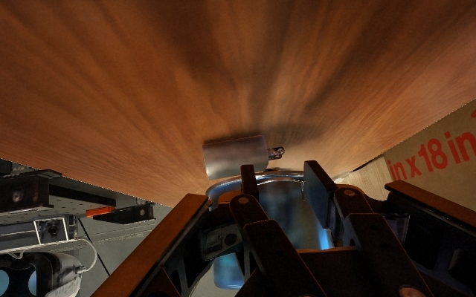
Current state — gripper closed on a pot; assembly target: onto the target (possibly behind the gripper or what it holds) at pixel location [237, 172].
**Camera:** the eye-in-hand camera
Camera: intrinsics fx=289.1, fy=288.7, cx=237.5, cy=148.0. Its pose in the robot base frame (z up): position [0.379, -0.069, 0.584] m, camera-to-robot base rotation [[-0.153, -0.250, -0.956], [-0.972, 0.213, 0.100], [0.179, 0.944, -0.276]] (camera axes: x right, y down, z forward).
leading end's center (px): (266,188)
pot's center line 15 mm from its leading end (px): (268,207)
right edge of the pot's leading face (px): (328,182)
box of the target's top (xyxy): [205, 163, 269, 181]
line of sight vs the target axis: 79 degrees
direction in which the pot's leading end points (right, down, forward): [-0.08, -0.93, 0.37]
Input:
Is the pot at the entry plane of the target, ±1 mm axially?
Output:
no
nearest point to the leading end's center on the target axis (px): (241,191)
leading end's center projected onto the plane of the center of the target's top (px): (262,170)
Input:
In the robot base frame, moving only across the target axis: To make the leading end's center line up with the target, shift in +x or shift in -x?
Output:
+x
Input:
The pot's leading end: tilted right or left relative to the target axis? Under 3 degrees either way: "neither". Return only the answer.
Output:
right
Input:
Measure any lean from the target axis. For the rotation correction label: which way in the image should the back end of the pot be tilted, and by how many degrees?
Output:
Right, 5°
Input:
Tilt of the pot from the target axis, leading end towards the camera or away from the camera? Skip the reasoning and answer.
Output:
away
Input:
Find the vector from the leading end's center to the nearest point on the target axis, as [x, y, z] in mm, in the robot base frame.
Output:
[11.6, 18.8, 0.0]
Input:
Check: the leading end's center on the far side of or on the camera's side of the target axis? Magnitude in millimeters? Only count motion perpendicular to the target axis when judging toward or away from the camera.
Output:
Can't tell exactly from this view: somewhere between 3.0 mm to the far side and 20.0 mm to the far side. I'd look again from closer, or from another side.
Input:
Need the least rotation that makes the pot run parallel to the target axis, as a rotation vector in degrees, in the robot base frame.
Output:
[5, -6, 0]
